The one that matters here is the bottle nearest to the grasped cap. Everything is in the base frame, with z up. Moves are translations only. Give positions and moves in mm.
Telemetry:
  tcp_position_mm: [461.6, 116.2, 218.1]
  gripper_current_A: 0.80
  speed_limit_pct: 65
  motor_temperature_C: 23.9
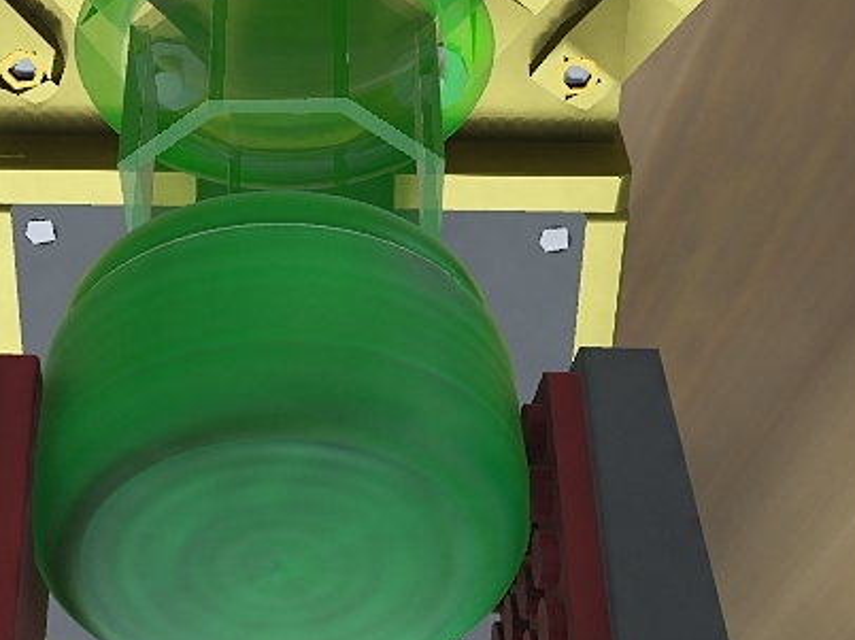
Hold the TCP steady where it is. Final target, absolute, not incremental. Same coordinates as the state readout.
[461.6, 116.2, 218.1]
